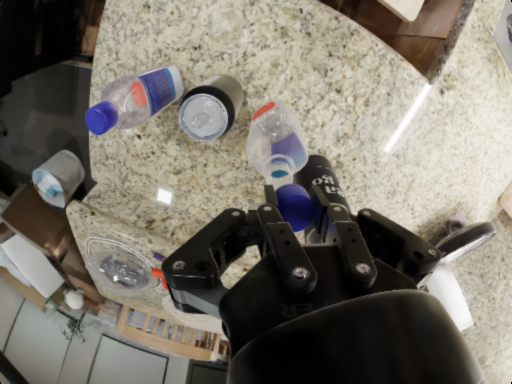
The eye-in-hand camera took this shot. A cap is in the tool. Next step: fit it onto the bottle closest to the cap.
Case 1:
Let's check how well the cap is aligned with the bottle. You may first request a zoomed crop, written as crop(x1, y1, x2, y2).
crop(250, 130, 350, 230)
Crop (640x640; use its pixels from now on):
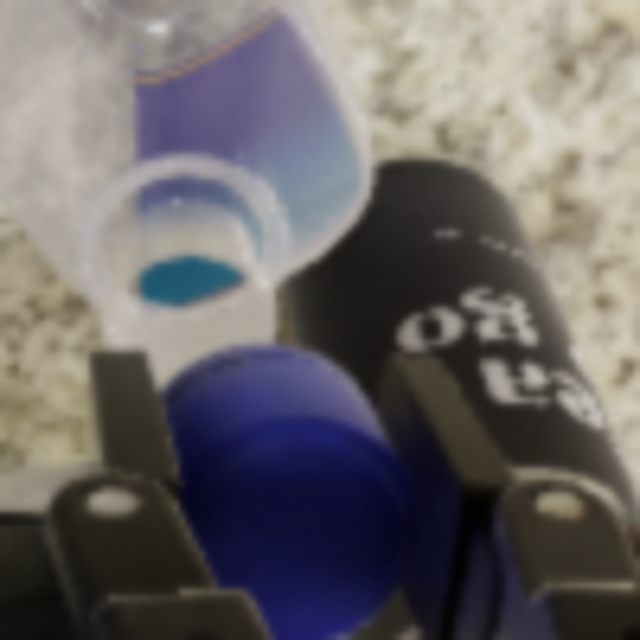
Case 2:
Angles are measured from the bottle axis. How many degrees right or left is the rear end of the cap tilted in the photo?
6.5° right.
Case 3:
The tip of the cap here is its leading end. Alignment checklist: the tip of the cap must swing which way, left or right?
right
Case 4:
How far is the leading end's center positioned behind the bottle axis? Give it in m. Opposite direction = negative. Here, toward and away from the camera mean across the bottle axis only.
-0.0018
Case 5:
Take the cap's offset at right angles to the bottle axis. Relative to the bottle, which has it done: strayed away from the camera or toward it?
toward
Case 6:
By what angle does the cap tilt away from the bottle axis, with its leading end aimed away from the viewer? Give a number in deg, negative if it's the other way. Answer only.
13.9
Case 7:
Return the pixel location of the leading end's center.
(255, 458)
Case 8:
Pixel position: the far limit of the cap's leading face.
(266, 564)
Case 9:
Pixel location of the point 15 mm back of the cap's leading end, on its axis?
(277, 515)
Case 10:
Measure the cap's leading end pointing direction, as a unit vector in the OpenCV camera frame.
[-0.03, -0.39, 0.92]
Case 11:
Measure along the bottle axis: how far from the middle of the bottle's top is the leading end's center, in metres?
0.0334 m
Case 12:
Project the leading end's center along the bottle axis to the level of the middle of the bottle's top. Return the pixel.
(237, 305)
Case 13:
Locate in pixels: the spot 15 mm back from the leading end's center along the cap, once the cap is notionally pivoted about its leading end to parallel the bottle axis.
(264, 542)
